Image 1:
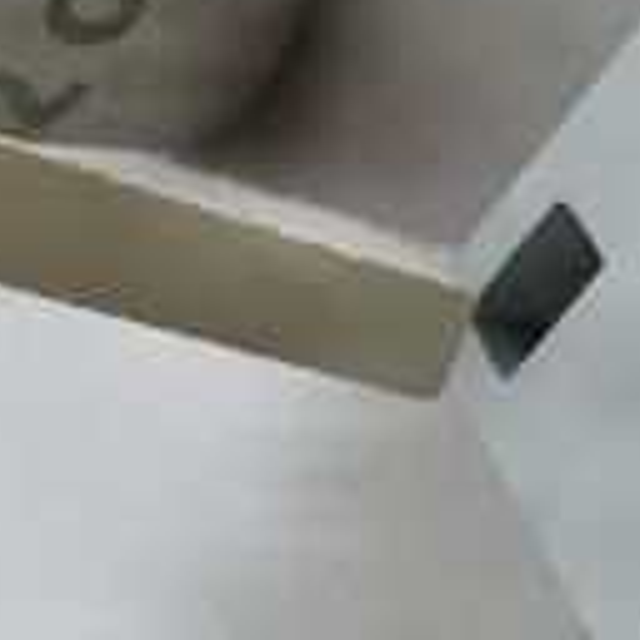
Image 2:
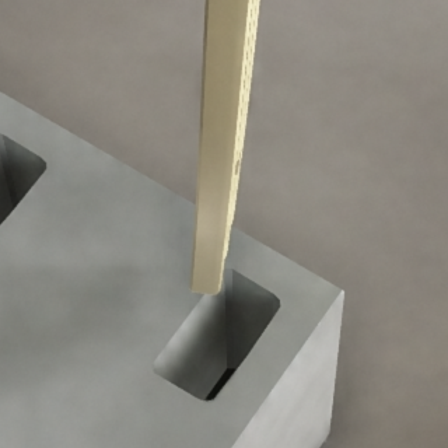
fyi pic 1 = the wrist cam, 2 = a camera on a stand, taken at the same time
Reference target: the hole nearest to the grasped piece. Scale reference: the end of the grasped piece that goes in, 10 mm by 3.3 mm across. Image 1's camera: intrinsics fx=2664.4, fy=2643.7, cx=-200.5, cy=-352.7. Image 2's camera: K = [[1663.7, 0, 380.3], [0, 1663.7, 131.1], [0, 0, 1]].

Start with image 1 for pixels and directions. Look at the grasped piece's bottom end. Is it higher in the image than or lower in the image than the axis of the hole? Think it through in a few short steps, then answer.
Leading end at [448, 342], hole at [533, 288]
Gap along the axis ≈ 8.0 mm
Pushed straight in, it lands at [524, 355]
Its miss has a component of 67.9 px toward the bottom of the picture
Scale that way ≈ 12.56 px/mm
Offset = 67.9 / 12.56 = 5.4 mm
Answer: Lower

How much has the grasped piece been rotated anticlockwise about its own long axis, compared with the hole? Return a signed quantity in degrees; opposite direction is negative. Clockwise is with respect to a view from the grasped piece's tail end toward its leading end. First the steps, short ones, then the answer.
Across its leading end, its midline runs from [426, 397] to [471, 287]
Matched to the hole, that would run from [414, 382] to [483, 302]
So it's rolled about 25° anticlockwise
Answer: +25

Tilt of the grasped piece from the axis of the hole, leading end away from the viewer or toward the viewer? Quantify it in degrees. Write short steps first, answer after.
Leading end at [448, 342]
30 mm back along its center line: [136, 250]
If it were straight, that would be at [140, 288]
The difference has a component of 12.1 px away from the viewer
At about 7.83 px/mm, that's 12.1 / 7.83 = 1.5 mm
Its tail end leans asin(1.5 / 30) = 3° that way, so its leading end points toward the viewer
Answer: Toward, 3°
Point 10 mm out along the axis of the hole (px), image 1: [438, 270]
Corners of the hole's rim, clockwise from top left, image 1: [561, 191], [607, 263], [504, 385], [463, 312]
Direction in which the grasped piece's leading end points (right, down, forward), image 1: [0.87, 0.33, 0.36]
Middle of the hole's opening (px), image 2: [218, 334]
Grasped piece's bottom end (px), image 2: [211, 254]
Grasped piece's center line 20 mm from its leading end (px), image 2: [220, 170]
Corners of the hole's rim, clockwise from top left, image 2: [226, 265], [286, 300], [210, 407], [148, 369]
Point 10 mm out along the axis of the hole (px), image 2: [216, 292]
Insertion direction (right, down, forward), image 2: [-0.07, 0.53, 0.85]
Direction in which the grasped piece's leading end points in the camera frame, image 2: [-0.13, 0.46, 0.88]
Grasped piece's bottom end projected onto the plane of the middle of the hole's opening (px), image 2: [213, 289]
